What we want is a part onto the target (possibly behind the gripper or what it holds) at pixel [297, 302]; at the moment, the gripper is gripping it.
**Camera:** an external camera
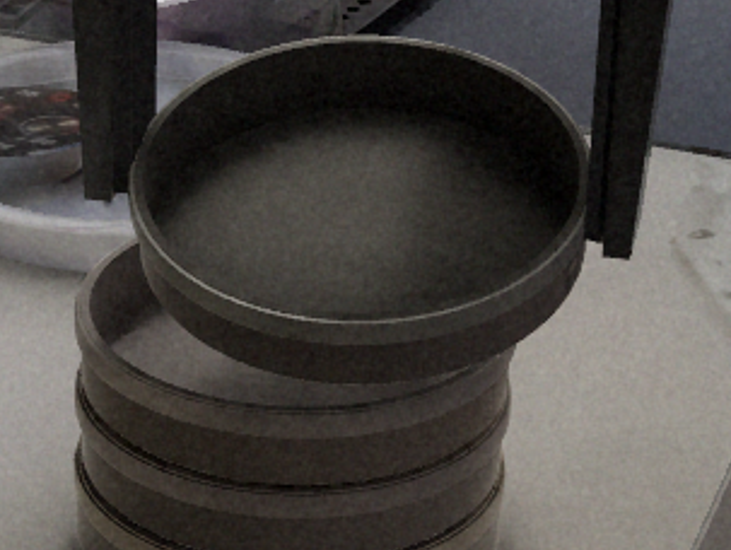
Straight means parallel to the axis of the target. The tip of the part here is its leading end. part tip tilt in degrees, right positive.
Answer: 3
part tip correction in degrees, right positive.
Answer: -3
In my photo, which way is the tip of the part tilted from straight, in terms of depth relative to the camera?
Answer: Away from the camera
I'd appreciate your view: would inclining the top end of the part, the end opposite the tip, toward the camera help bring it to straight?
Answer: No
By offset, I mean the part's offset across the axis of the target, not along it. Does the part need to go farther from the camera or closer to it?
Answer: Farther from the camera, by 10 mm.
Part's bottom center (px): [362, 237]
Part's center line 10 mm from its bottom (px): [361, 185]
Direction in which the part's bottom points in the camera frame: [0.02, 0.79, 0.61]
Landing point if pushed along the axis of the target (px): [359, 334]
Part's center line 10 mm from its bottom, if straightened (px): [365, 177]
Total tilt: 13°
